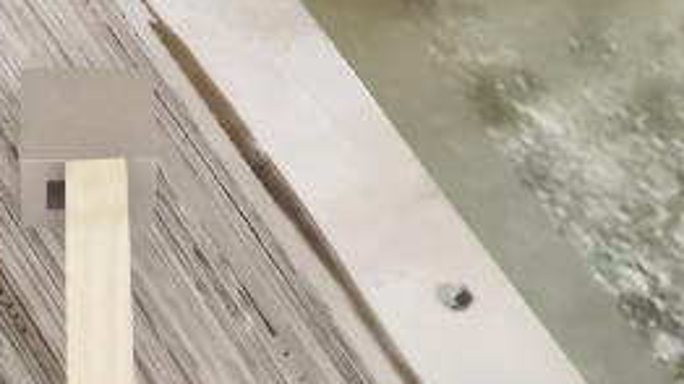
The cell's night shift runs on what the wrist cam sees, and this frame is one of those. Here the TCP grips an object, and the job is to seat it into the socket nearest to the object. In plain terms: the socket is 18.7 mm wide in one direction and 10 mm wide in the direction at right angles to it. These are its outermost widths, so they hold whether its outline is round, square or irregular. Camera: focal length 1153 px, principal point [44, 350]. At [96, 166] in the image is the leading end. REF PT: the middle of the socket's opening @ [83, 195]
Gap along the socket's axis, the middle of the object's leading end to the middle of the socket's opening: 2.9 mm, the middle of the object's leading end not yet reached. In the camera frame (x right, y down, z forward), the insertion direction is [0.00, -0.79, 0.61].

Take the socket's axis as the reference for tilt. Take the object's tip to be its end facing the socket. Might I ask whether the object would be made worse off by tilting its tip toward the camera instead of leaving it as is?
Yes
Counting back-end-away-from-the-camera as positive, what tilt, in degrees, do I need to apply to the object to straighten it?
-12 degrees
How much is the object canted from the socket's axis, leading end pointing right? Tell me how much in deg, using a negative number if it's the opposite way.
1
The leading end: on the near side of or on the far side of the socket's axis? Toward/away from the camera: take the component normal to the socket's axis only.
Near side
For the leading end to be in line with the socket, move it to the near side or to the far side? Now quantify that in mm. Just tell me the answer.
Far side, 12.2 mm
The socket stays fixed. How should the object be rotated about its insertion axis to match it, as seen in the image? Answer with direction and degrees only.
clockwise 7 degrees
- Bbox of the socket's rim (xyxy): [45, 180, 121, 210]
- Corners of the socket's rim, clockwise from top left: [45, 181], [121, 180], [120, 209], [45, 210]
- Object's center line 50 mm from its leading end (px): [99, 356]
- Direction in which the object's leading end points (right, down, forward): [0.00, -0.90, 0.43]
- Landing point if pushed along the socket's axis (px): [95, 158]
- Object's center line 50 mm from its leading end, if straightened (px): [101, 330]
